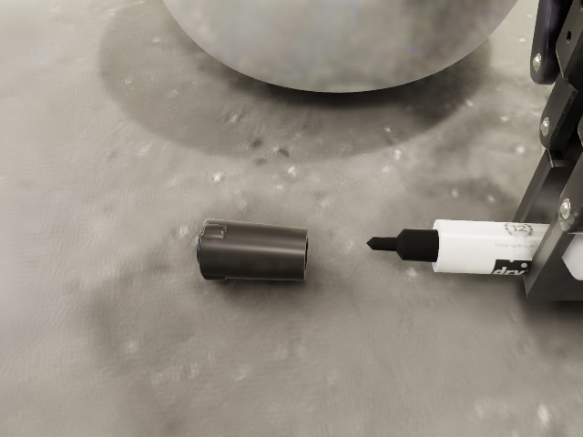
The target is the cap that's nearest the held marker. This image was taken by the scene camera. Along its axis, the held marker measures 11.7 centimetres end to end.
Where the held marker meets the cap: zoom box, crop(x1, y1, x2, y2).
crop(280, 130, 480, 330)
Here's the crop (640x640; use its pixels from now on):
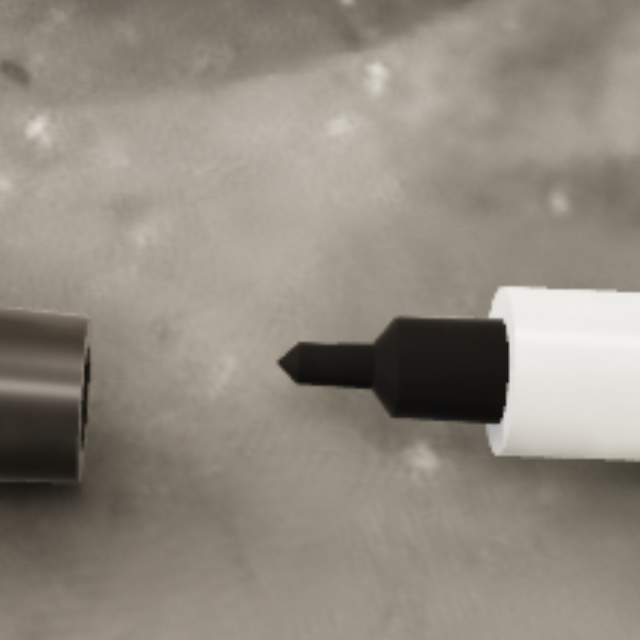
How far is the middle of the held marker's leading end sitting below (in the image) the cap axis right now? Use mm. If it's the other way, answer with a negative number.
-5
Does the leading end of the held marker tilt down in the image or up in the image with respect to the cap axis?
down
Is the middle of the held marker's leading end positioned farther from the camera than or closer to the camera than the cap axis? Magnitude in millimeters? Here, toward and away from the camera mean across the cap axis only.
Unclear from this view: somewhere between 17 mm closer and 4 mm farther. A closer look or another angle would help.
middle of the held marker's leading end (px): (275, 362)
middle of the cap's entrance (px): (85, 399)
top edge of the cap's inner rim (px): (88, 343)
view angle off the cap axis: 87 degrees
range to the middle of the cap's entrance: 20.6 cm
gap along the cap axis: 18 mm
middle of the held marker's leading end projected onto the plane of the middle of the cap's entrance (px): (86, 349)
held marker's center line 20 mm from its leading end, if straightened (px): (490, 376)
